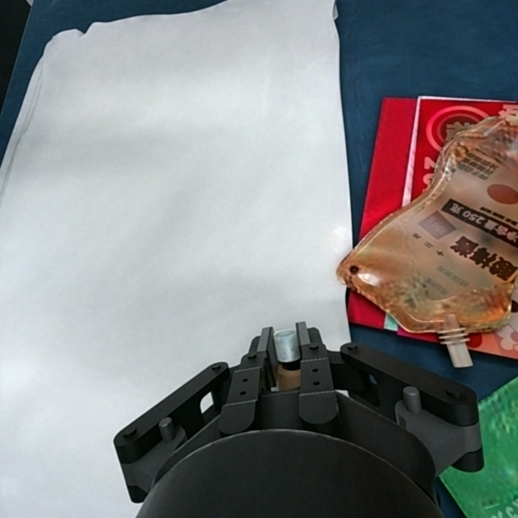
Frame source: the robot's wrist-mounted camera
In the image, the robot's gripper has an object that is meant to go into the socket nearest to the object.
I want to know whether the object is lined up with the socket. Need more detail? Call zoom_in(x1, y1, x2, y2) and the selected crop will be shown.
zoom_in(250, 290, 350, 390)
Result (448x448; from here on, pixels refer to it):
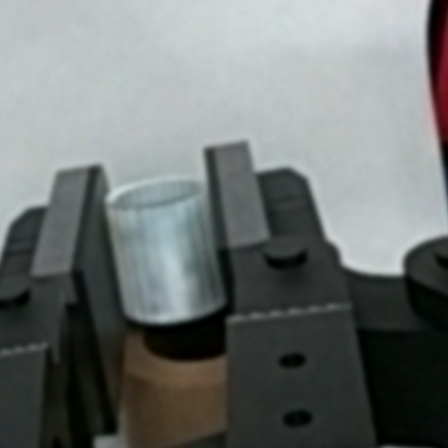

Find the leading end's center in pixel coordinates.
[177, 304]

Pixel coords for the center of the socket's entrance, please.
[199, 331]

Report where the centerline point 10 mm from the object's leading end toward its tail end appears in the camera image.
[165, 236]

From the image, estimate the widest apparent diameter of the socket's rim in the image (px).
116

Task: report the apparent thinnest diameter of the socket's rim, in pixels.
58

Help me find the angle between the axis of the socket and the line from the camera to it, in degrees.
62

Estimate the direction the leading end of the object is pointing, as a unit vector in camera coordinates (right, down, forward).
[0.18, 0.98, -0.01]

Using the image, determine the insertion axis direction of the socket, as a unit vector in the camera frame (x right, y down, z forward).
[0.19, 0.97, 0.12]

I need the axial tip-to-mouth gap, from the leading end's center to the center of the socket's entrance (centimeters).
0.20

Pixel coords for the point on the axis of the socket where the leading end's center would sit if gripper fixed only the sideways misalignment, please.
[197, 318]

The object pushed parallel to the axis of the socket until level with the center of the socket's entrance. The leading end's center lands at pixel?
[180, 317]

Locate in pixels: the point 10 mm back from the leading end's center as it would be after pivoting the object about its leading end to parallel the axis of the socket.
[165, 239]

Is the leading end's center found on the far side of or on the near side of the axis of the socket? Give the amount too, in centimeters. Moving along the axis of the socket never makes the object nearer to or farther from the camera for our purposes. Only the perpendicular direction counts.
0.50 cm to the far side

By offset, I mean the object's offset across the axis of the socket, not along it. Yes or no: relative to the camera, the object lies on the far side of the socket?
Yes

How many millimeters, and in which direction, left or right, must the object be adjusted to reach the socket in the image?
2.3 mm, right

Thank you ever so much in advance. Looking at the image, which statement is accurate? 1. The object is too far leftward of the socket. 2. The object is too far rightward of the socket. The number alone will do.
1

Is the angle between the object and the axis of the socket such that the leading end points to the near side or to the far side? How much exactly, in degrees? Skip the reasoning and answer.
8° to the near side

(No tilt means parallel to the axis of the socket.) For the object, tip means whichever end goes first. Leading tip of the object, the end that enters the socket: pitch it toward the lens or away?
Away
